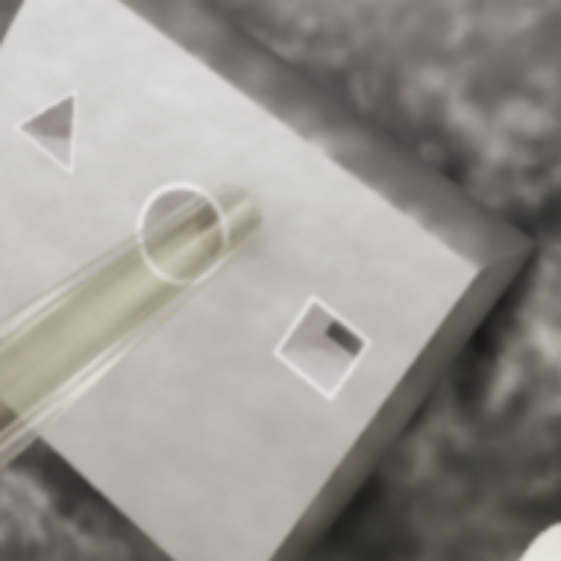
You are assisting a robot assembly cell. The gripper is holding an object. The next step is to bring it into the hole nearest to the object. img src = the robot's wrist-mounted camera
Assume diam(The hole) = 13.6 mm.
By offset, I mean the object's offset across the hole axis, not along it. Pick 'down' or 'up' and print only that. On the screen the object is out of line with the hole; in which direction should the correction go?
down

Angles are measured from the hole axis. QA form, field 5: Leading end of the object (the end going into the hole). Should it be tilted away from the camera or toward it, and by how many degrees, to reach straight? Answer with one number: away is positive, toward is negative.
-8.8°

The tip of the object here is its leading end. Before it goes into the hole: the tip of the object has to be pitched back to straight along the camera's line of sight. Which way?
Toward the lens

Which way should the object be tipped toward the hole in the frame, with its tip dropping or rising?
dropping

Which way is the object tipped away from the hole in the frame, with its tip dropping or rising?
rising

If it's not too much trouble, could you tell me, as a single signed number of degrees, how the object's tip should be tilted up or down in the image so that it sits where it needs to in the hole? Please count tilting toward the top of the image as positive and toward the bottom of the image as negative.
-9.0°

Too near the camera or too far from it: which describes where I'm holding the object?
Too near the camera.

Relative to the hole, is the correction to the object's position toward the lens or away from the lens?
Away from the lens
